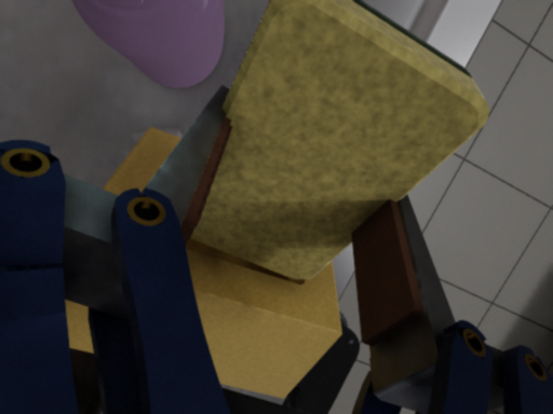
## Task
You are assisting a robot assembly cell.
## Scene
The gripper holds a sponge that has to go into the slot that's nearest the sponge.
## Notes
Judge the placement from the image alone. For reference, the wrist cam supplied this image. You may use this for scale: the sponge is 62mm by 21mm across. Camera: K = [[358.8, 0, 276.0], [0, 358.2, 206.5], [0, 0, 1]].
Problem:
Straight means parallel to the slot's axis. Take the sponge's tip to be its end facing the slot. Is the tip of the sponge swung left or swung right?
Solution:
It's swung left.

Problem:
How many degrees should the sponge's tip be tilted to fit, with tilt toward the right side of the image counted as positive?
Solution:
7°

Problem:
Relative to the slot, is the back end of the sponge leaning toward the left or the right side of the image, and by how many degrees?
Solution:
Toward the right side, 7 degrees

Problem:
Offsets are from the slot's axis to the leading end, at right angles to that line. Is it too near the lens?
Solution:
Yes

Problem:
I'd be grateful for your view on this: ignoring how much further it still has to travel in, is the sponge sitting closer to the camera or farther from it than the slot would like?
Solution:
closer

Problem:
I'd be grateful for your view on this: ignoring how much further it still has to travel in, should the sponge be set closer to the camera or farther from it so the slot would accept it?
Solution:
farther

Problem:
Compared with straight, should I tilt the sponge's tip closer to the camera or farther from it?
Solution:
Closer to the camera.
